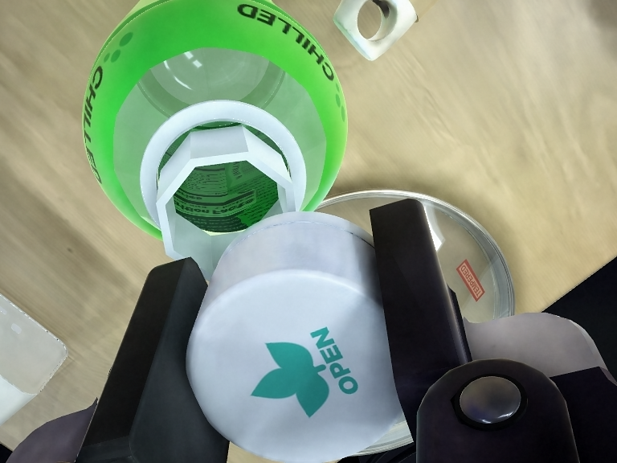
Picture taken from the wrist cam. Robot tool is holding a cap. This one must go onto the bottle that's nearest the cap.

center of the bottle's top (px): (229, 219)
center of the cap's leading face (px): (306, 298)
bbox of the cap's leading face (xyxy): [212, 210, 402, 378]
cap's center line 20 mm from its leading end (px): (299, 373)
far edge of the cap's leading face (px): (322, 377)
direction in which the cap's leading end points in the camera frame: [0.04, -0.38, 0.92]
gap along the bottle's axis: 0.0150 m
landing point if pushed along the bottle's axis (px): (293, 257)
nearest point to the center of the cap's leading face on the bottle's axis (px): (234, 258)
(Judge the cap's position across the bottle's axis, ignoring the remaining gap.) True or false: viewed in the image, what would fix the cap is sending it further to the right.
False
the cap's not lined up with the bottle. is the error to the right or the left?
to the right
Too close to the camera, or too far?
Too far.
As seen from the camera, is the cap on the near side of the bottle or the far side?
far
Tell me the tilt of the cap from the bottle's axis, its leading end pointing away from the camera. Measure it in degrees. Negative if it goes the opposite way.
3
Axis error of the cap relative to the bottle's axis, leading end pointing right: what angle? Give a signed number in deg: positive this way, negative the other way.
11
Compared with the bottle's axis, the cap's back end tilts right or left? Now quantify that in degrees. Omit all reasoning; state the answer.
left, 11°
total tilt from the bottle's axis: 12°
